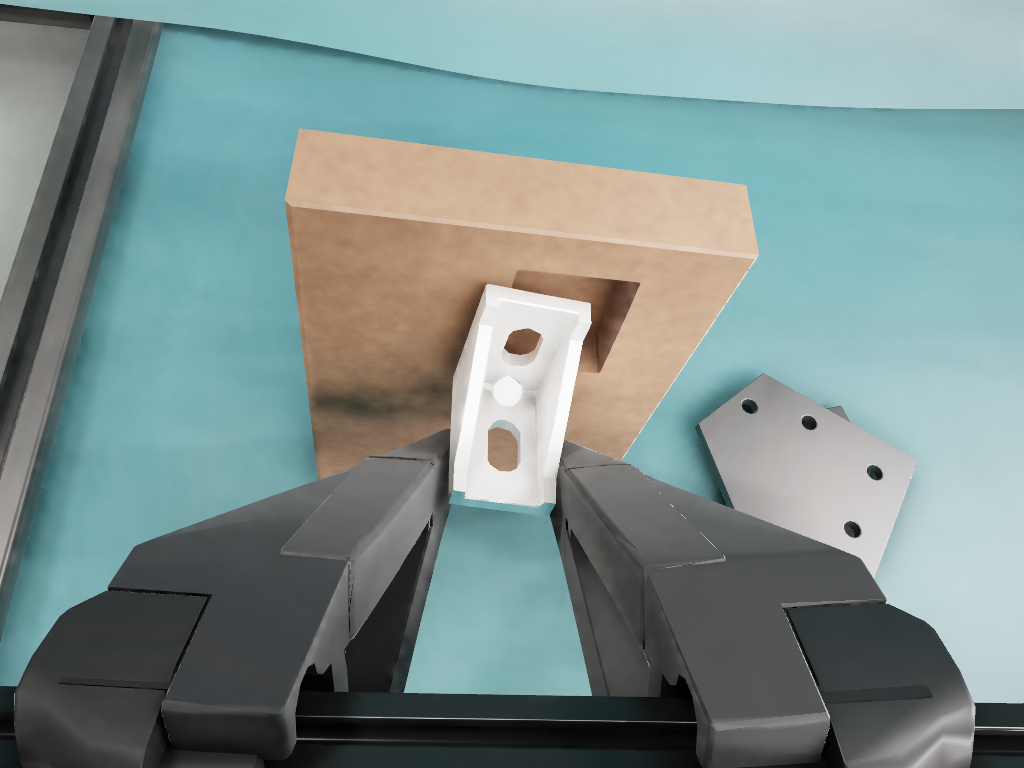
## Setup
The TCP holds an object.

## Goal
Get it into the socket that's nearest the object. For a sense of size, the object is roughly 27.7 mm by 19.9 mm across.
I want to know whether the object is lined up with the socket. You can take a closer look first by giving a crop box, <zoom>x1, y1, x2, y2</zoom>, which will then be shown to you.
<zoom>330, 150, 780, 600</zoom>
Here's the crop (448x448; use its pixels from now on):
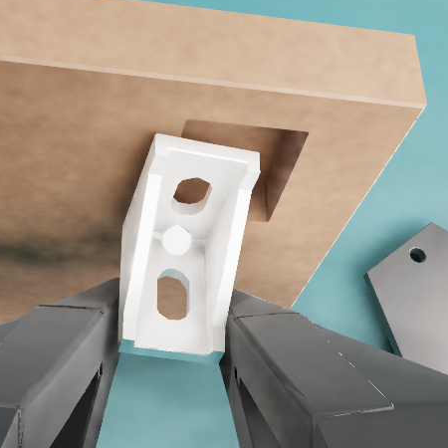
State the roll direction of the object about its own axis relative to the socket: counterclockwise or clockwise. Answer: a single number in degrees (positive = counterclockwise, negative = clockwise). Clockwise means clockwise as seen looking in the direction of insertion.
-5
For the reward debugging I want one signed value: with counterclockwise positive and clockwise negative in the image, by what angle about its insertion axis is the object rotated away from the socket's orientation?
-5°
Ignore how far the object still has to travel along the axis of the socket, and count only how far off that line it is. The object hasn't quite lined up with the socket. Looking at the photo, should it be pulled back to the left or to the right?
It should be pulled back to the right.
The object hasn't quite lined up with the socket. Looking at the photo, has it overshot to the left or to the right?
It has overshot to the left.
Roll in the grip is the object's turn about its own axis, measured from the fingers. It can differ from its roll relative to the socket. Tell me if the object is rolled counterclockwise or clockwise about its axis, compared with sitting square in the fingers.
Clockwise
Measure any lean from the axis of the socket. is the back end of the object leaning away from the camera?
no
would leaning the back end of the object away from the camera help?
yes
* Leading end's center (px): [188, 191]
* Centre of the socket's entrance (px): [229, 175]
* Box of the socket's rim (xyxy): [157, 118, 313, 222]
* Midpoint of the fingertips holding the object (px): [169, 303]
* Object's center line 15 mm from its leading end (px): [187, 257]
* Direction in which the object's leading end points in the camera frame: [0.01, -0.81, 0.59]
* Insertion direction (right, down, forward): [0.01, -0.87, 0.50]
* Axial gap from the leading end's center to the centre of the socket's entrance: 3.1 mm
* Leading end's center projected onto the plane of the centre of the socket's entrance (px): [188, 177]
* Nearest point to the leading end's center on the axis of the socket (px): [229, 189]
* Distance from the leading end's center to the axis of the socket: 7.7 mm
